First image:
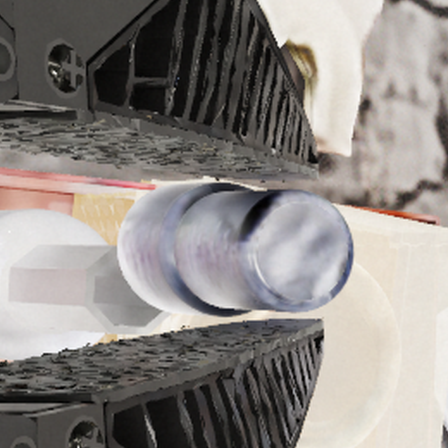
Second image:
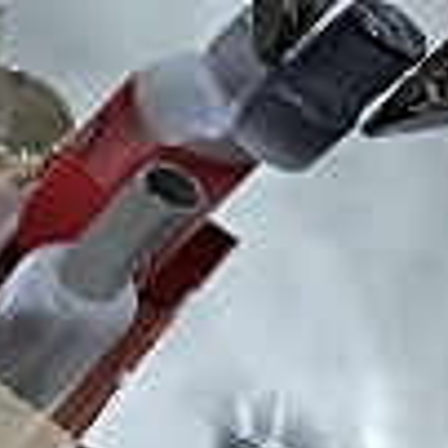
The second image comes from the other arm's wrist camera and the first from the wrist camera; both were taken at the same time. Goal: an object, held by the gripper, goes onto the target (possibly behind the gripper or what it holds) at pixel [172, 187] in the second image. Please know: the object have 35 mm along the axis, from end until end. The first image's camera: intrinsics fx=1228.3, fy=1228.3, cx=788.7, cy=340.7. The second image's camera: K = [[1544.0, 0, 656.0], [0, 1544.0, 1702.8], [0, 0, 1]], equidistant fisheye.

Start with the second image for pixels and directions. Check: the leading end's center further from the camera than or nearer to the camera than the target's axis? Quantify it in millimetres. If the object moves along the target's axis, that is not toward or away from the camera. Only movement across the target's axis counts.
2.0 mm further
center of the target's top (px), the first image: x=131, y=290
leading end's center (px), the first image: x=185, y=249
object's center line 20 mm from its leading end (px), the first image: x=249, y=250
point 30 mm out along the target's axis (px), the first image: x=222, y=295
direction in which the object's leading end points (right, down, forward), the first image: [-0.79, -0.05, 0.61]
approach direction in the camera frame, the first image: [-0.80, -0.05, 0.60]
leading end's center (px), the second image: x=270, y=137
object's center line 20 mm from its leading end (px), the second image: x=338, y=74
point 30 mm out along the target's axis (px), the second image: x=266, y=94
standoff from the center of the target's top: 21.7 mm
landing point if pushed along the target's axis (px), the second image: x=203, y=202
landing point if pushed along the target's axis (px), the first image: x=121, y=248
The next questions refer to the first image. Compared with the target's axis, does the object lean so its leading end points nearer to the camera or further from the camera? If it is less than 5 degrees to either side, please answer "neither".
neither
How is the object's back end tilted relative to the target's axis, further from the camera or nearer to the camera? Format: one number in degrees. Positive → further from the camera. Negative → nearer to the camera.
-1
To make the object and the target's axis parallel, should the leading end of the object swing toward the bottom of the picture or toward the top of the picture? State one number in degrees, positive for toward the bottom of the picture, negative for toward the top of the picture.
0
